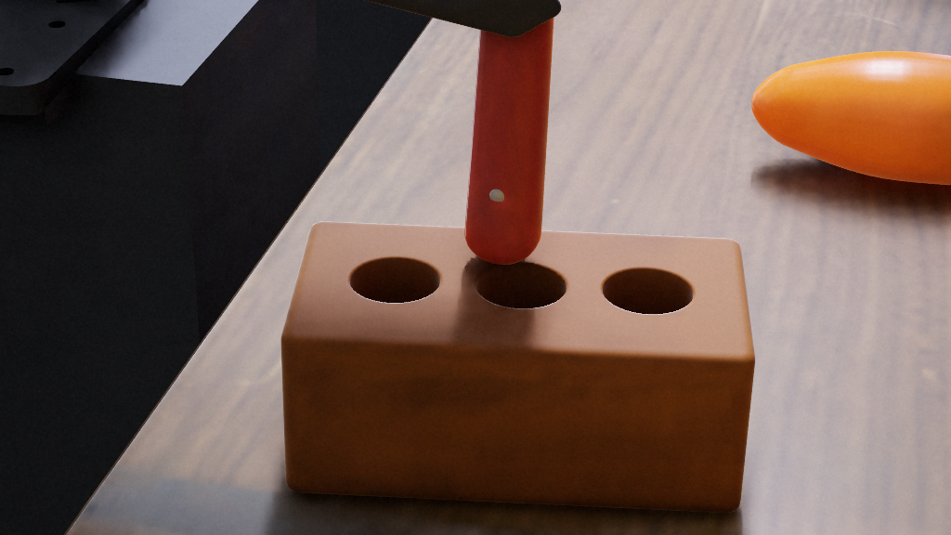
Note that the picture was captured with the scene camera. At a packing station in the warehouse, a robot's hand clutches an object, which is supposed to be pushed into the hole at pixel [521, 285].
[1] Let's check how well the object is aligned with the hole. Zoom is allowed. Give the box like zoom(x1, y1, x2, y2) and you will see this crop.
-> zoom(270, 0, 700, 430)
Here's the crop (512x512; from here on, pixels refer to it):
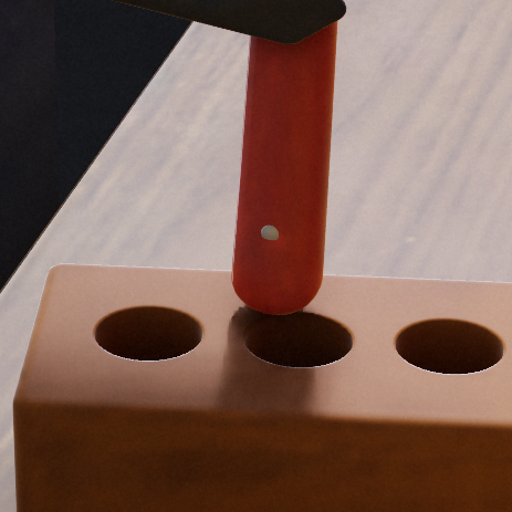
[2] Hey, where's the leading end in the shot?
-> (275, 305)
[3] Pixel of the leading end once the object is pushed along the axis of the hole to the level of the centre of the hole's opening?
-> (275, 313)
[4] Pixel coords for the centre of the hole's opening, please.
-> (298, 339)
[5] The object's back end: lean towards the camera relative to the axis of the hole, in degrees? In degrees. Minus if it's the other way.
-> 1
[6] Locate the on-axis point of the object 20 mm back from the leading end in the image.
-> (279, 211)
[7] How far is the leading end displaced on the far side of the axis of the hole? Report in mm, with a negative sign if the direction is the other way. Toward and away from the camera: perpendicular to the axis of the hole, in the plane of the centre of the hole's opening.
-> 9.9
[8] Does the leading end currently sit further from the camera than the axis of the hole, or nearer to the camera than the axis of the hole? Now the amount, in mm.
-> Further, 9.9 mm
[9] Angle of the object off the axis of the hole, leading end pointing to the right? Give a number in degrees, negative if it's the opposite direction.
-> -1
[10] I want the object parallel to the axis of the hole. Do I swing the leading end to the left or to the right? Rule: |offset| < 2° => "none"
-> none
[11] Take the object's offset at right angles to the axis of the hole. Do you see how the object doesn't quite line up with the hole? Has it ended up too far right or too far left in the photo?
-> It's ended up too far left.
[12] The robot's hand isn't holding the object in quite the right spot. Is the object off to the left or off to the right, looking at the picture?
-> It's off to the left.
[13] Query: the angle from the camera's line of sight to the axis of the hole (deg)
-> 60°
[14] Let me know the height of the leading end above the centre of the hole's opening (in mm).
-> 1.7 mm
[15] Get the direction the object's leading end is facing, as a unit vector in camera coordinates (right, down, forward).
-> [-0.03, 0.86, 0.51]
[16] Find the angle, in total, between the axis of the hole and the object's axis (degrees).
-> 2°
